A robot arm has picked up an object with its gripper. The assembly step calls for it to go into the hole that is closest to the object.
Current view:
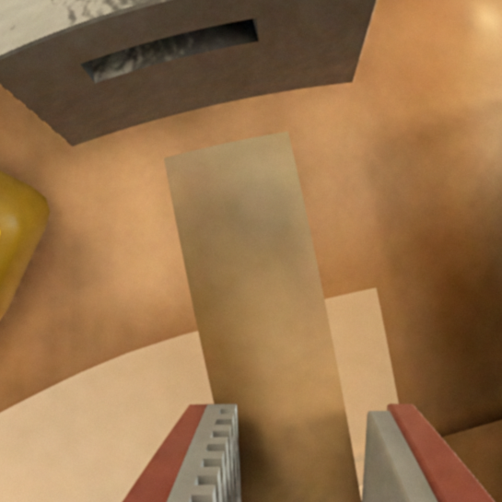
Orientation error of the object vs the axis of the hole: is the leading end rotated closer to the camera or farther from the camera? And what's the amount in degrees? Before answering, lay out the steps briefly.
If it were straight, the object would be seen about 67° from end-on
It's seen about 67° from end-on
Its tail end leans 67 - 67 = 0°
Answer: 0°

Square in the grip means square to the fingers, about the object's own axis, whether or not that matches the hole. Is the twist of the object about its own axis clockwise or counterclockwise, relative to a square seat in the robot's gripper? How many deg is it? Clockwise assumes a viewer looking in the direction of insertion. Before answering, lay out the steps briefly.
Across its leading end, its midline runs from [164, 159] to [287, 132]
Square in the fingers, that would run from [164, 159] to [288, 132]
So it's rolled about 1° clockwise
Answer: 1° clockwise

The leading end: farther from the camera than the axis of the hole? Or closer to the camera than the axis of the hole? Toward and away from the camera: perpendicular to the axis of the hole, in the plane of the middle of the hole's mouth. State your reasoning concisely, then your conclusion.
Leading end at [225, 144], hole at [170, 48]
Gap along the axis ≈ 12.8 mm
Pushed straight in, it lands at [210, 73]
Its miss has a component of 32.4 px farther from the camera
Scale that way ≈ 3.42 px/mm
Offset = 32.4 / 3.42 = 9.5 mm
Answer: farther

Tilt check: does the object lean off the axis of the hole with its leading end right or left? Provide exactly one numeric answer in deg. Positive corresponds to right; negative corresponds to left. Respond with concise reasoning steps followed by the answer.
Leading end at [225, 144]
50 mm back along its center line: [294, 478]
If it were straight, that would be at [296, 477]
The difference has a component of 1.9 px left
At about 6.87 px/mm, that's 1.9 / 6.87 = 0.3 mm
Its tail end leans asin(0.3 / 50) = 0° that way
Answer: 0
